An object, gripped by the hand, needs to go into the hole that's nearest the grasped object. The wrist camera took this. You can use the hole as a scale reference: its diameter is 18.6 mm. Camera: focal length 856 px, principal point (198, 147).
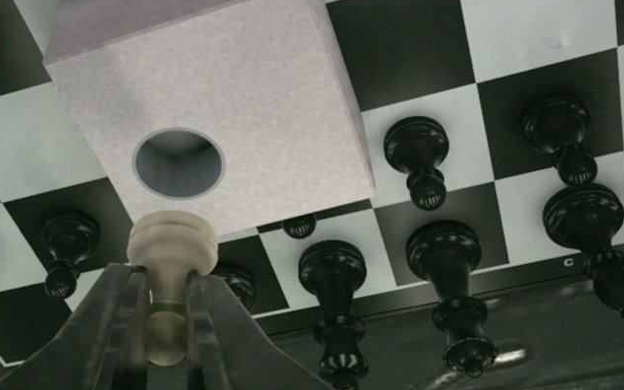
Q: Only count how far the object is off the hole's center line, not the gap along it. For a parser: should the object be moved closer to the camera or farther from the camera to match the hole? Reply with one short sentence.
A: It should be moved farther from the camera.
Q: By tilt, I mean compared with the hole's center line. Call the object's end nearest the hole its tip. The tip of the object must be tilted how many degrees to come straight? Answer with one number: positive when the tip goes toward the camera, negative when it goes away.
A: -10°
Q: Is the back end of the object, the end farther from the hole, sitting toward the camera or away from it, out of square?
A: Away from it
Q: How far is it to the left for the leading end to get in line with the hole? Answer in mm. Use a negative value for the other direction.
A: 0
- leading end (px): (173, 235)
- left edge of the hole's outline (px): (135, 161)
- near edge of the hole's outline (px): (181, 130)
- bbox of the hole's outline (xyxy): [135, 130, 221, 197]
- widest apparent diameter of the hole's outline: 87 px
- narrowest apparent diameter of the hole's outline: 67 px
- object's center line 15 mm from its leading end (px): (168, 307)
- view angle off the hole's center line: 39°
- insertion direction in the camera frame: [0.04, -0.62, 0.79]
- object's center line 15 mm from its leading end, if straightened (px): (168, 298)
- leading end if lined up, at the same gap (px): (168, 273)
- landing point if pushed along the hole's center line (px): (183, 128)
